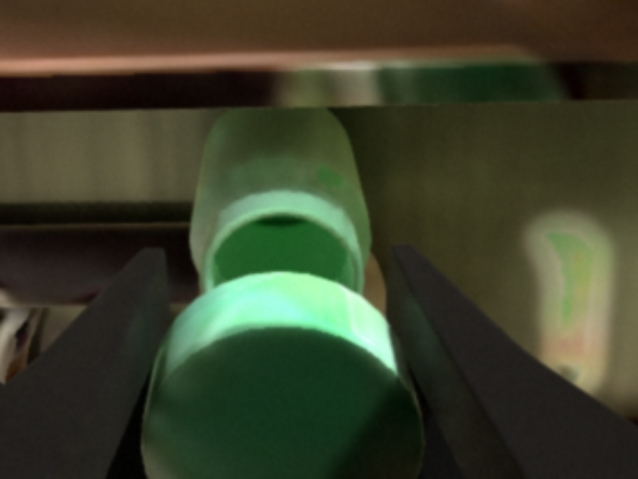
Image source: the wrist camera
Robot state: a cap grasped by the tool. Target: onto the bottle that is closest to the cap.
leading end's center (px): [279, 383]
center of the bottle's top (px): [281, 283]
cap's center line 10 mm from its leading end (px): [282, 444]
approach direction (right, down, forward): [0.02, -0.28, 0.96]
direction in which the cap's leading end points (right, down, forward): [0.01, -0.27, 0.96]
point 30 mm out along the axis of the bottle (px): [285, 422]
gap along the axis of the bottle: 29.7 mm
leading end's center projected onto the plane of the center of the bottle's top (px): [277, 253]
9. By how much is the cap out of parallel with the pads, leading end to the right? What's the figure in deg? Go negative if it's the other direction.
0
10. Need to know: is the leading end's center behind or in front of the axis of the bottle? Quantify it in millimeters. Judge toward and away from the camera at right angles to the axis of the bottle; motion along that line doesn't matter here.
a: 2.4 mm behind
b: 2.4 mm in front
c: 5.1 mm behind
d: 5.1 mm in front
d
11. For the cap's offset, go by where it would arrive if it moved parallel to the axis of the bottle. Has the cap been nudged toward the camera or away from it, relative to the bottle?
Toward it
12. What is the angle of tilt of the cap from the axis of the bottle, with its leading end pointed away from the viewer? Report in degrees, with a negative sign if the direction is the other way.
1
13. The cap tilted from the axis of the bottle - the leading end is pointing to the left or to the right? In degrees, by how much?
1° left
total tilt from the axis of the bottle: 1°
